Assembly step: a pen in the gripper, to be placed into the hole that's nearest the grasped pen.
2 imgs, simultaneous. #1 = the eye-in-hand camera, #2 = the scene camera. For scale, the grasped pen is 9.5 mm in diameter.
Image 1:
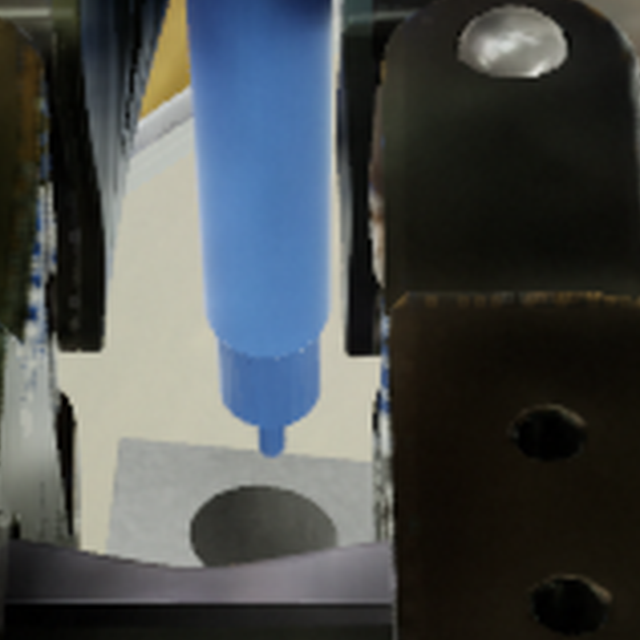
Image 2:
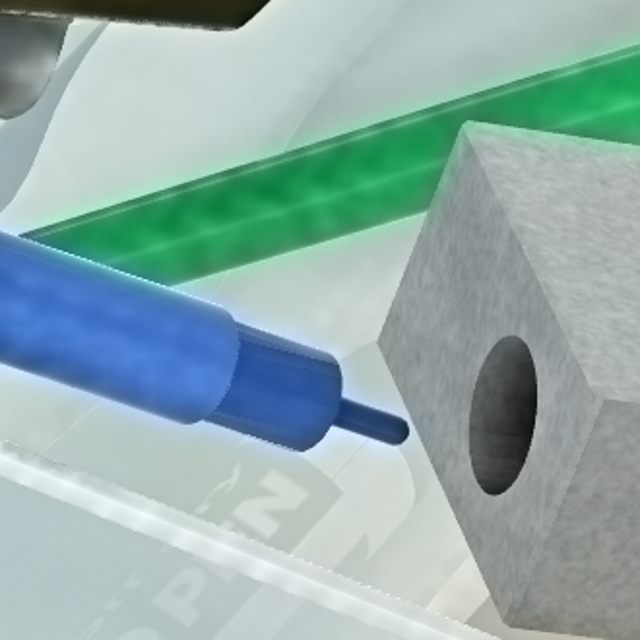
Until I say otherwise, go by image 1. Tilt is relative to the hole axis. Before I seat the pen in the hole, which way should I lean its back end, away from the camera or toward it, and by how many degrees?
Away from the camera, by 15 degrees.
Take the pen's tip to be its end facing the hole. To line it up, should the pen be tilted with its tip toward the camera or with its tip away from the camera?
Tilt it 15° with its tip toward the camera.
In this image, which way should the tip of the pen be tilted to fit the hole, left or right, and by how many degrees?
Left, 5 degrees
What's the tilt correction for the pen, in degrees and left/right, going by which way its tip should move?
5° left
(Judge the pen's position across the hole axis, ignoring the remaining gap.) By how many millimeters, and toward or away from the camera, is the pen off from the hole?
2.8 mm away from the camera.
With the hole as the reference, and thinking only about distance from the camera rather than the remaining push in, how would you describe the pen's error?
Further from the camera than the target
